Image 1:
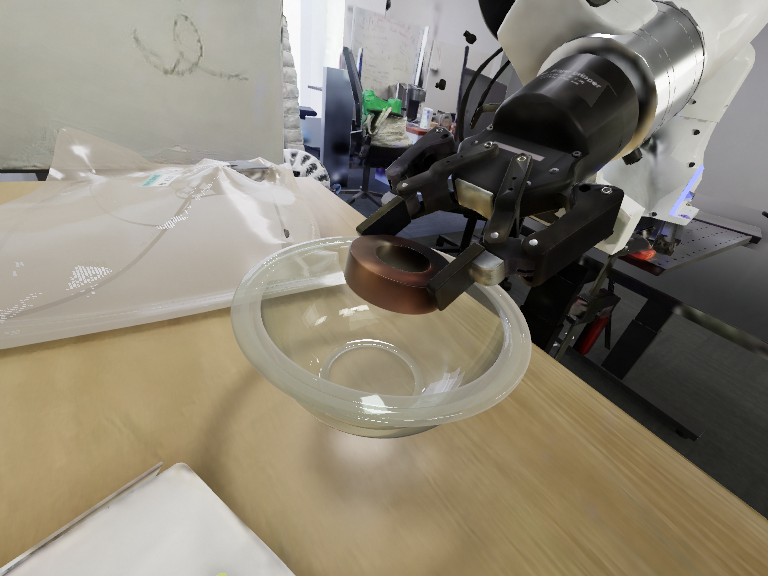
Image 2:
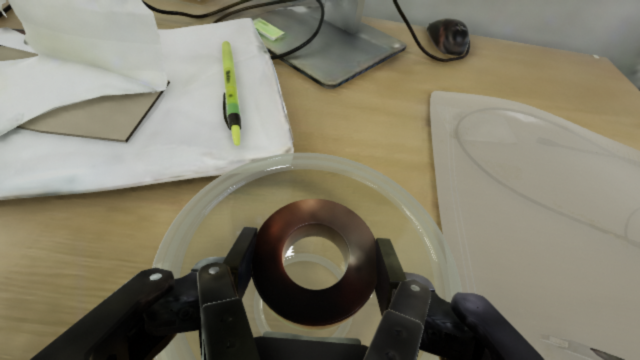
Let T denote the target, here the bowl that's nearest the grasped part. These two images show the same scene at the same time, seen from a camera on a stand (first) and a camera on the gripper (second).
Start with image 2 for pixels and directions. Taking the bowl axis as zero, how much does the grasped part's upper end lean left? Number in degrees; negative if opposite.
+1.5
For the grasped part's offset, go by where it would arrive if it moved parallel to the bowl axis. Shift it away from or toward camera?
Away
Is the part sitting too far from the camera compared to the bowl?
No
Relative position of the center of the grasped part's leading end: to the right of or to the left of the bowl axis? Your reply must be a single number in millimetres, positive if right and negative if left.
+1.6
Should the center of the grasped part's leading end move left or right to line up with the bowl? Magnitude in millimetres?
Left, 1.6 mm
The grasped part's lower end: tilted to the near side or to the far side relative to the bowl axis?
Far side
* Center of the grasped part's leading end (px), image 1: (394, 283)
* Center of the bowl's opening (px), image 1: (386, 294)
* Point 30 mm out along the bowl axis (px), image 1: (393, 251)
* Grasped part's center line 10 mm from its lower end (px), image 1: (399, 269)
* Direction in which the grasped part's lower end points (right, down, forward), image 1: [-0.24, 0.83, 0.49]
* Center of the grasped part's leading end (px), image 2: (314, 265)
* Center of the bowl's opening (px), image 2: (312, 259)
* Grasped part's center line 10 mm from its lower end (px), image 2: (315, 260)
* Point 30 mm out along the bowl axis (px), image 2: (317, 234)
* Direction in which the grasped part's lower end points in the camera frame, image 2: [-0.06, 0.55, 0.83]
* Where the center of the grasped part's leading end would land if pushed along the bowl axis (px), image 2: (313, 269)
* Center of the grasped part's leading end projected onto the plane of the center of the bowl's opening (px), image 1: (393, 291)
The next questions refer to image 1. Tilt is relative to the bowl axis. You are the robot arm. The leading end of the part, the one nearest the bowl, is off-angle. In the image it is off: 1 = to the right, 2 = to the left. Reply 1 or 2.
2
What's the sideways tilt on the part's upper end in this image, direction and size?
Right, 5.9°
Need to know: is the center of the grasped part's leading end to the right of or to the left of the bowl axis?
Right
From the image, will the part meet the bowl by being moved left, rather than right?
Yes
